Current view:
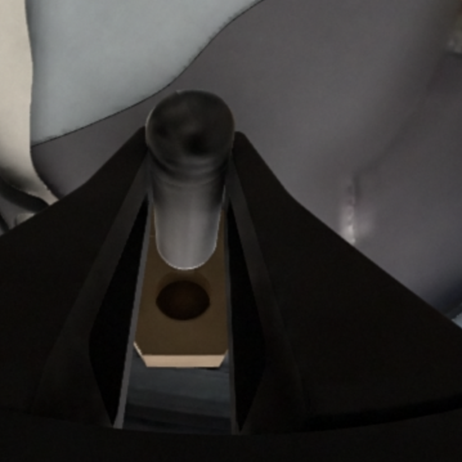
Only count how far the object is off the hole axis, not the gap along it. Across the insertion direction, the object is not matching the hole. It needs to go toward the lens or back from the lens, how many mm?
Toward the lens, 4.7 mm.

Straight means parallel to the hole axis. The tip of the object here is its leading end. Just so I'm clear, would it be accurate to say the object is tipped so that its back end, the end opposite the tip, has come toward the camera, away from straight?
No
